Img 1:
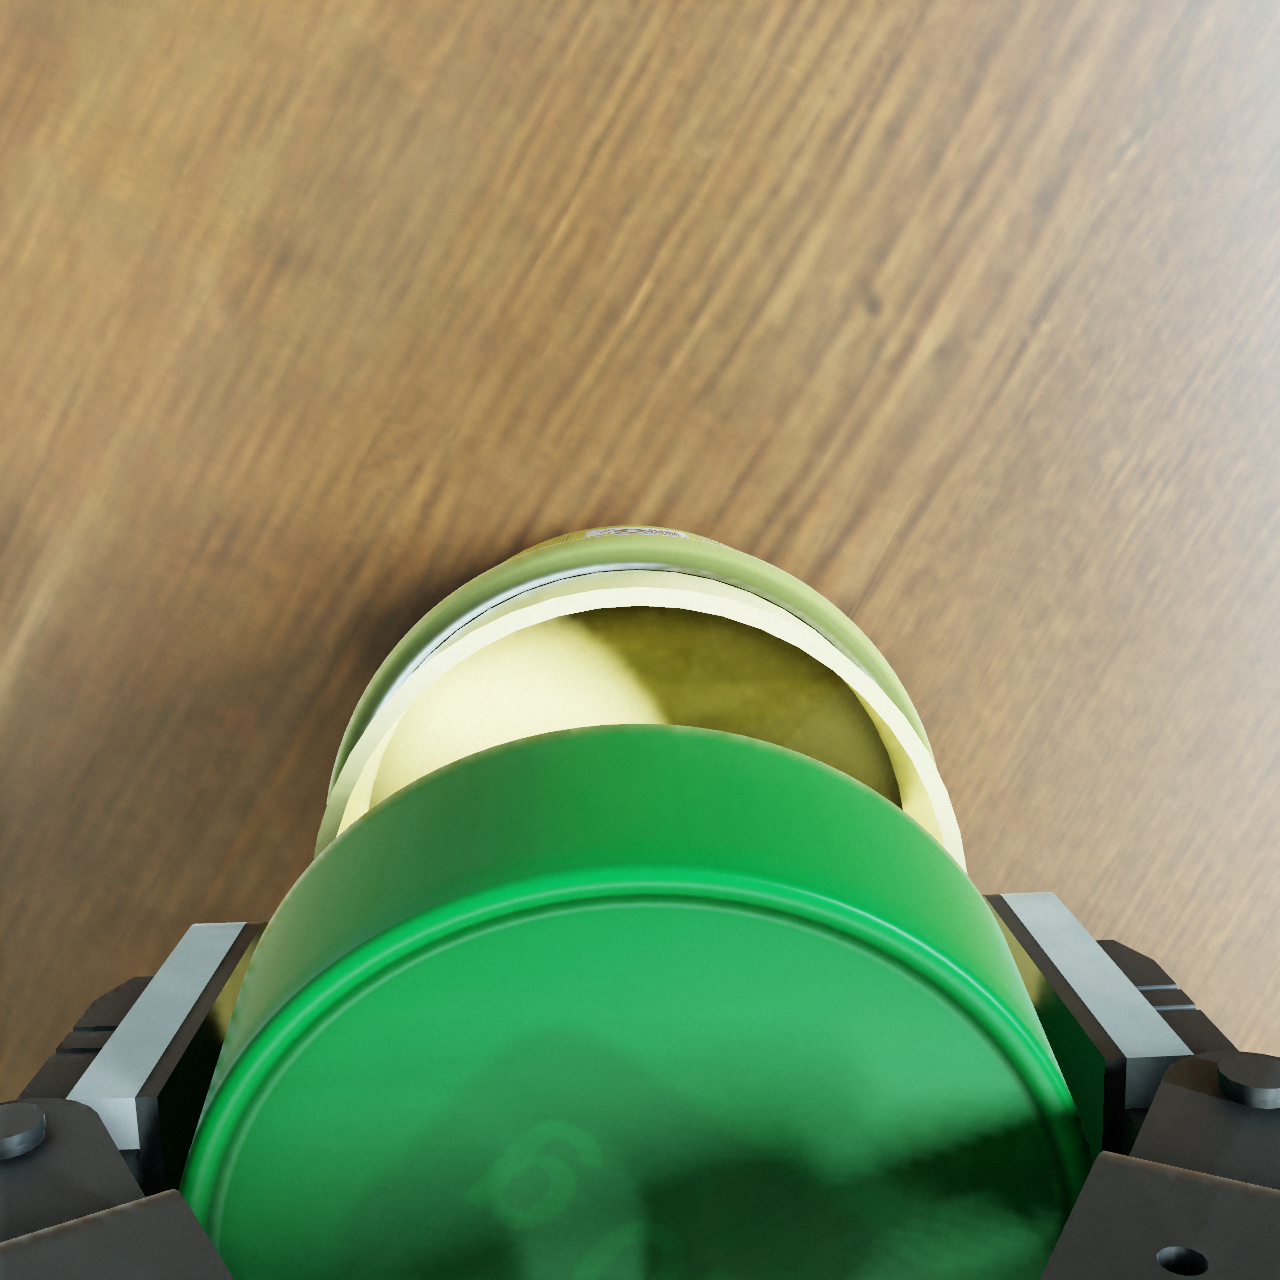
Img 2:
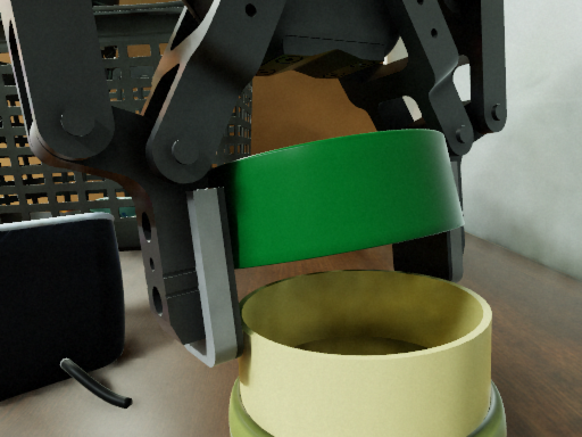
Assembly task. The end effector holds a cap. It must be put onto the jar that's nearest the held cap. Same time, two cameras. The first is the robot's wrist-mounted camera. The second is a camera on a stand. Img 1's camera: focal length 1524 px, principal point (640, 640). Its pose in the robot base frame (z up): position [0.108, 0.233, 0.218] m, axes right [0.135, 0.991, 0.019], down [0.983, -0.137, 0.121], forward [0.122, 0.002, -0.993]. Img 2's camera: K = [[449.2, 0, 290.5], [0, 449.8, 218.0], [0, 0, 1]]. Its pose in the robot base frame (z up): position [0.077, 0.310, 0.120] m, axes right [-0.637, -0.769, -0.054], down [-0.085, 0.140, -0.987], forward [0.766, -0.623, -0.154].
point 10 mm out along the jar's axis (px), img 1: (641, 950)
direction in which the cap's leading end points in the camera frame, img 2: [0.18, 0.98, -0.02]
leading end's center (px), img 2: (330, 245)
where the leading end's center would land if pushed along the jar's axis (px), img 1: (630, 1036)
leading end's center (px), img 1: (632, 1092)
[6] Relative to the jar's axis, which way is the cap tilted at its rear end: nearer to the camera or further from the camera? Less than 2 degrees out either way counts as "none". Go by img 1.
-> further
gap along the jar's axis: 12.6 mm
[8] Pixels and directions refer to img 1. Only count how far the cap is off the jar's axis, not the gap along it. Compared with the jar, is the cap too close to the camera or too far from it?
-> Too far
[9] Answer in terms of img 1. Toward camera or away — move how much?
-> 11.7 mm toward the camera.
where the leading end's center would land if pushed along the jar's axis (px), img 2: (332, 290)
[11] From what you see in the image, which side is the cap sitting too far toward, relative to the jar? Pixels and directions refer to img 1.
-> The left
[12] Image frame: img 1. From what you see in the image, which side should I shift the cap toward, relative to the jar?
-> The right
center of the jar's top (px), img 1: (639, 915)
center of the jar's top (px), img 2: (357, 302)
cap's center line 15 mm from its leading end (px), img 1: (638, 1211)
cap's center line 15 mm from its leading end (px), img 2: (320, 190)
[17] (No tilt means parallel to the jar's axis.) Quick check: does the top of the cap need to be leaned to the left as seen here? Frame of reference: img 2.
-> No.
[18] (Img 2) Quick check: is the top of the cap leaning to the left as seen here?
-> Yes.
